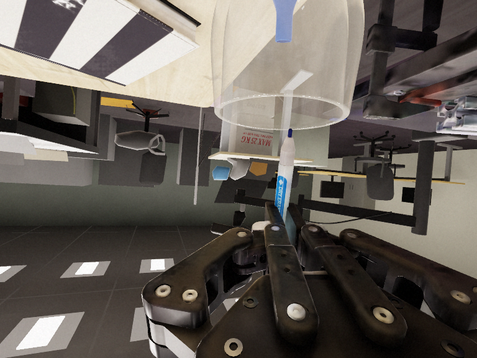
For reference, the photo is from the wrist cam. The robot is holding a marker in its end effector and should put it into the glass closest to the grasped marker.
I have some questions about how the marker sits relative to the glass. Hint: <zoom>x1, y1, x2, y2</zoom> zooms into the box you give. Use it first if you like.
<zoom>170, 0, 440, 270</zoom>
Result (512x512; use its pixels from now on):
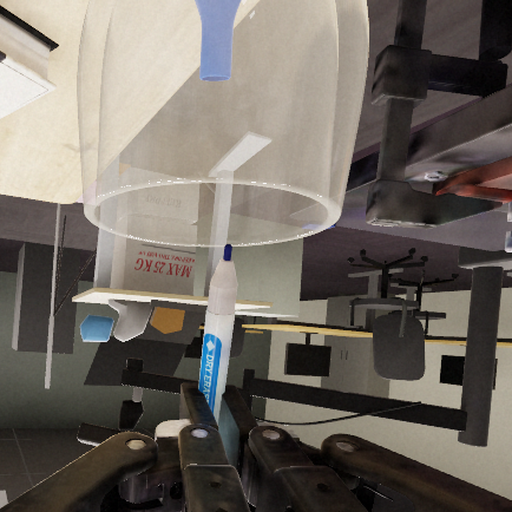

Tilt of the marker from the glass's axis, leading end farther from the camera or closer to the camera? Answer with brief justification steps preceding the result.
If it were straight, the marker would be seen about 78° from end-on
It's seen about 104° from end-on
Its rear end leans 104 - 78 = 26° farther from the camera, so its leading end points closer to the camera
So: Closer

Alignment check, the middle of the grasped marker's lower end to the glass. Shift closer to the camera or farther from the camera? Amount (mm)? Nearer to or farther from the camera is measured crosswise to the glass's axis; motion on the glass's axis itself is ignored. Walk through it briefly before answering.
Leading end at (228, 244), glass at (206, 222)
Gap along the axis ≈ 7.4 mm
Pushed straight in, it lands at (230, 220)
Its miss has a component of 2.8 px closer to the camera
Scale that way ≈ 0.83 px/mm
Offset = 2.8 / 0.83 = 3.4 mm
So: Farther, 3.4 mm

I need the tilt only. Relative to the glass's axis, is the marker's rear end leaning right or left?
Left

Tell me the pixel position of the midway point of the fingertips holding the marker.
(206, 406)

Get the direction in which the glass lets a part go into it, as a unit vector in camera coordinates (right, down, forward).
[0.06, -1.00, -0.02]

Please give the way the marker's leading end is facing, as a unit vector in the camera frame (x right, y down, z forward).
[0.01, -0.89, -0.45]

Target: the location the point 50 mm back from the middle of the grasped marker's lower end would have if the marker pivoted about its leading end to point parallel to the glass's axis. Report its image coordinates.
(219, 404)
